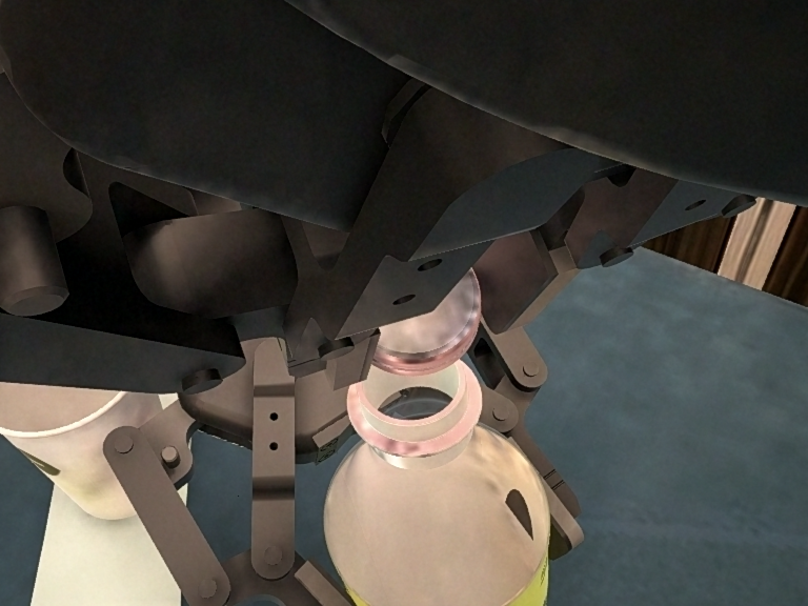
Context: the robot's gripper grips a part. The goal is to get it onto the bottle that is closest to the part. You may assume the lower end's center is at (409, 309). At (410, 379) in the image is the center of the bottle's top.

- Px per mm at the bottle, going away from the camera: 3.6
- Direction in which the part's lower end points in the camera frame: [-0.09, 0.38, 0.92]
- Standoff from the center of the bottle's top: 2.4 cm
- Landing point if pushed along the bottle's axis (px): (414, 380)

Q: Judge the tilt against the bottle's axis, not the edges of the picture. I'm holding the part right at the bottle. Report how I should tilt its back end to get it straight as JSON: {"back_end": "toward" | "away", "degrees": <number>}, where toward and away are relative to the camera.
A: {"back_end": "away", "degrees": 21}

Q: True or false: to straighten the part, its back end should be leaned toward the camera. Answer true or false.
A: false

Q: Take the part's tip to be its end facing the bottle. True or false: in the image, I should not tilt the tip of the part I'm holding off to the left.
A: True

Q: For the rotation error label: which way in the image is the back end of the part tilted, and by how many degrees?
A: Right, 7°

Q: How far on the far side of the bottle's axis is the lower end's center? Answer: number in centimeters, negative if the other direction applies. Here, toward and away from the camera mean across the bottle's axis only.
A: 0.0
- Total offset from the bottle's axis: 0.1 cm
